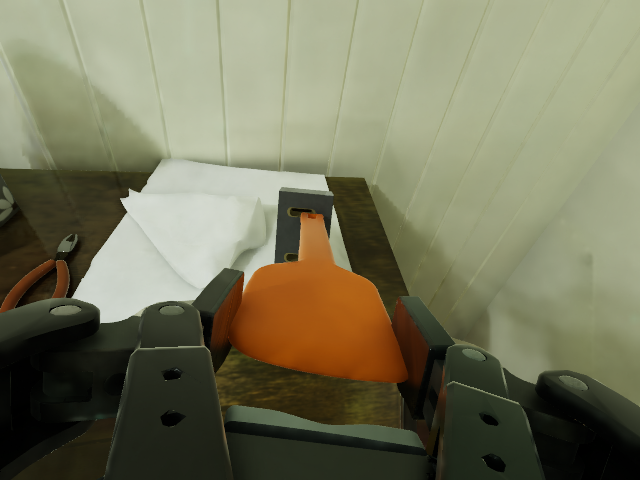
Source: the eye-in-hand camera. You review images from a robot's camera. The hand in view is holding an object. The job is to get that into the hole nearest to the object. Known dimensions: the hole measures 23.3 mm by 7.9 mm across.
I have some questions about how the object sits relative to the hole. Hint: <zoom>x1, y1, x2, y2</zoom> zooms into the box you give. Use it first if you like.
<zoom>250, 160, 350, 260</zoom>
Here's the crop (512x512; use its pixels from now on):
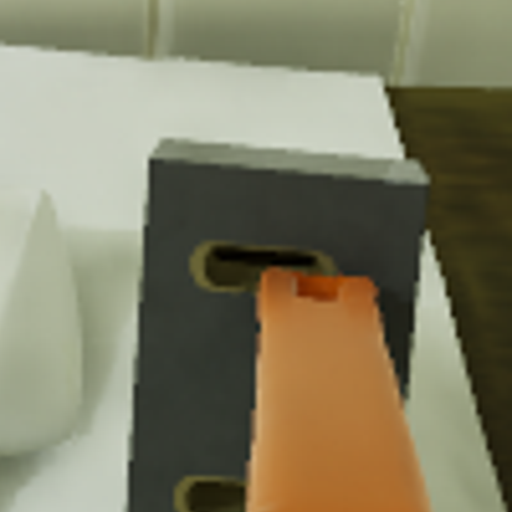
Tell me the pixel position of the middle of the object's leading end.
(317, 287)
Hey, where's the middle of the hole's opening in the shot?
(263, 270)
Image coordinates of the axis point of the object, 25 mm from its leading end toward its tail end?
(319, 311)
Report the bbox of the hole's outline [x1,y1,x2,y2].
[203, 246, 323, 293]
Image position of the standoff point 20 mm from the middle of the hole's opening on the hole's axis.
(261, 290)
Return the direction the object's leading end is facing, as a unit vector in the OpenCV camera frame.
[-0.03, -0.24, 0.97]
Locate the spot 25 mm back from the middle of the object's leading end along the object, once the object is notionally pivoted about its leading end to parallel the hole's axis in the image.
(319, 313)
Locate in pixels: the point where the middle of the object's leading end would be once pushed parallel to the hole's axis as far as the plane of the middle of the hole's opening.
(317, 286)
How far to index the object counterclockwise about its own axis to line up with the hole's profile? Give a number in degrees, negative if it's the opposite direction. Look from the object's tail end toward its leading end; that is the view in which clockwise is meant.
1
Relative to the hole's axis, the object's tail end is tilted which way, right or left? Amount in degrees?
0°
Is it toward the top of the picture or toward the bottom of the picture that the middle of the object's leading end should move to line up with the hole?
Up
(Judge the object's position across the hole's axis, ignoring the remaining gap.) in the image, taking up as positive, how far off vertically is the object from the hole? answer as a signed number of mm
-3.1 mm
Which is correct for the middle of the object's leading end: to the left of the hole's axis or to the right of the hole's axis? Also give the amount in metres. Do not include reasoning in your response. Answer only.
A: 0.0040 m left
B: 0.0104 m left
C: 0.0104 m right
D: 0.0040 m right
C
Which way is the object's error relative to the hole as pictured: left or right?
Right
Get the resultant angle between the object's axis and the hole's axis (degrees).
1
